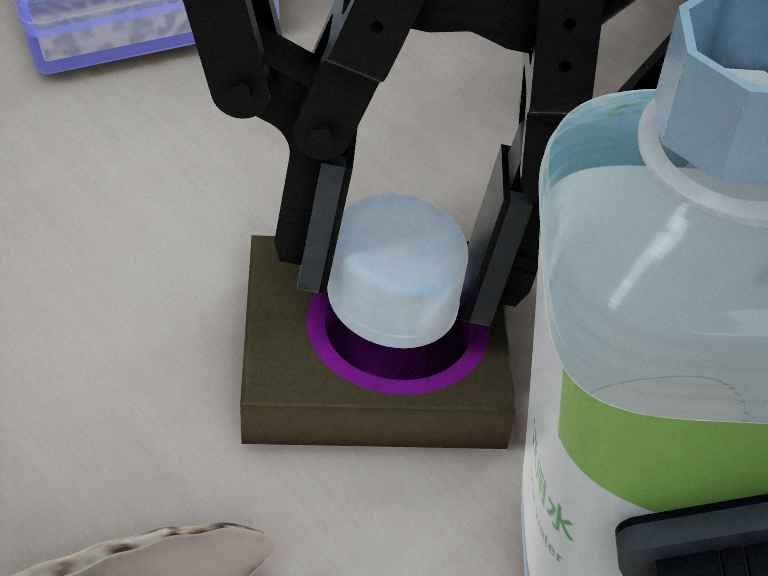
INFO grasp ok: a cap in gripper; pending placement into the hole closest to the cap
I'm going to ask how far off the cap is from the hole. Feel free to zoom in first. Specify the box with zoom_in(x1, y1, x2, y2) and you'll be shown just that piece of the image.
zoom_in(260, 140, 600, 480)
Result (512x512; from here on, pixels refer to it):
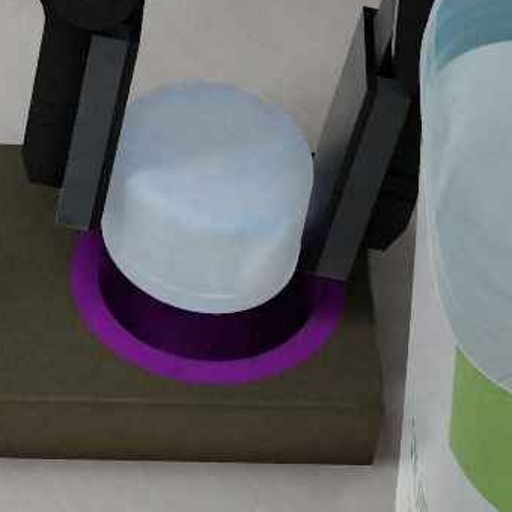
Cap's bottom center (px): [200, 234]
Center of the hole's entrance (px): [208, 274]
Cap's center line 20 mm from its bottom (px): [226, 150]
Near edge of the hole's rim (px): [200, 362]
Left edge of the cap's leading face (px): [101, 215]
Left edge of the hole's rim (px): [98, 263]
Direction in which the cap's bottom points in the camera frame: [-0.20, 0.64, 0.74]
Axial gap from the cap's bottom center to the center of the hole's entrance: 0.5 cm
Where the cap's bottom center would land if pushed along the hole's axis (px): [197, 256]
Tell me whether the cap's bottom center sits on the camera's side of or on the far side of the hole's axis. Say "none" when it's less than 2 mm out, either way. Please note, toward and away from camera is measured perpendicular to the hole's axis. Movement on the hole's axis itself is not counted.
Far side
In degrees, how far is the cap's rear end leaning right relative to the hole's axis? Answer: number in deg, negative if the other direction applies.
8
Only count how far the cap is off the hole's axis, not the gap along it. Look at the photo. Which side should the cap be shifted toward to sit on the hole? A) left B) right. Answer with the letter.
B
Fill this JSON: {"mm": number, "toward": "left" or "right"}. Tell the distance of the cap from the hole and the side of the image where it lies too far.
{"mm": 2, "toward": "left"}
